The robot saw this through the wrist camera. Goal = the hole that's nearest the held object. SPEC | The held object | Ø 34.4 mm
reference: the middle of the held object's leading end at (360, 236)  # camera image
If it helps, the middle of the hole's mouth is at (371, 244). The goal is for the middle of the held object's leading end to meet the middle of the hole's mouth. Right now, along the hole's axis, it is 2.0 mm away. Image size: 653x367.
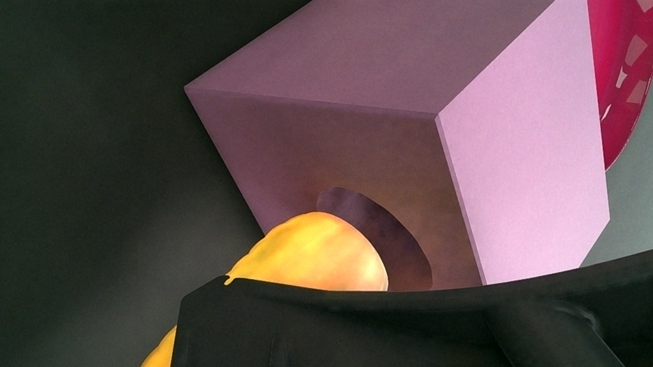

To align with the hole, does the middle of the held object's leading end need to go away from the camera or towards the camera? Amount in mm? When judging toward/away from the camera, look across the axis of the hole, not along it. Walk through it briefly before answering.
Leading end at (360, 236), hole at (371, 244)
Gap along the axis ≈ 2.0 mm
Pushed straight in, it lands at (365, 231)
Its miss has a component of 5.8 px towards the camera
Scale that way ≈ 1.77 px/mm
Offset = 5.8 / 1.77 = 3.3 mm
Answer: 3.3 mm away
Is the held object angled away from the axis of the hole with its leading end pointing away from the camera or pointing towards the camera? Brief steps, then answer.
Leading end at (360, 236)
10 mm back along its center line: (333, 264)
If it were straight, that would be at (335, 263)
The difference has a component of 3.5 px away from the camera
At about 1.57 px/mm, that's 3.5 / 1.57 = 2.2 mm
Its tail end leans asin(2.2 / 10) = 13° that way, so its leading end points towards the camera
Answer: towards
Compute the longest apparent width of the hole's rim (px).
146
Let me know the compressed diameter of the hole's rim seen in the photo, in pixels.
65
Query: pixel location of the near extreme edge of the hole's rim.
(397, 218)
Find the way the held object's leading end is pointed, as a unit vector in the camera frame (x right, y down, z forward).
[0.69, -0.67, 0.26]
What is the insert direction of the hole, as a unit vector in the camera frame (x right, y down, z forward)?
[0.65, -0.60, 0.46]
